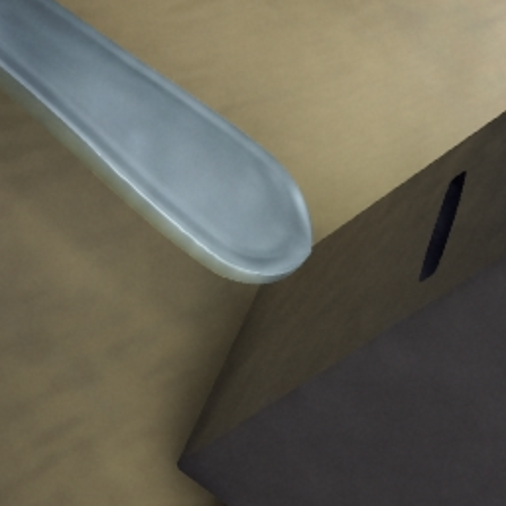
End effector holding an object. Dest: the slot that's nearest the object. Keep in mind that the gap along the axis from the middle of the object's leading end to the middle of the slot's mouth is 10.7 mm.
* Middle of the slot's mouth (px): [444, 223]
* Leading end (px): [304, 258]
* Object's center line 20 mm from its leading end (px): [168, 152]
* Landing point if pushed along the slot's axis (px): [368, 313]
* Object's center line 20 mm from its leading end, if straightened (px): [174, 147]
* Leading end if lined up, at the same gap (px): [382, 167]
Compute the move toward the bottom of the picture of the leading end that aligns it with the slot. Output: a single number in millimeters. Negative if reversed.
-14.2
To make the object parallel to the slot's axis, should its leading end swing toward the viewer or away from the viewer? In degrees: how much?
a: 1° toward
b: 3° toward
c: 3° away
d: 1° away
c
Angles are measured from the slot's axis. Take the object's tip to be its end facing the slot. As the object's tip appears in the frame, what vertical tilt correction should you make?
Tip tilted down
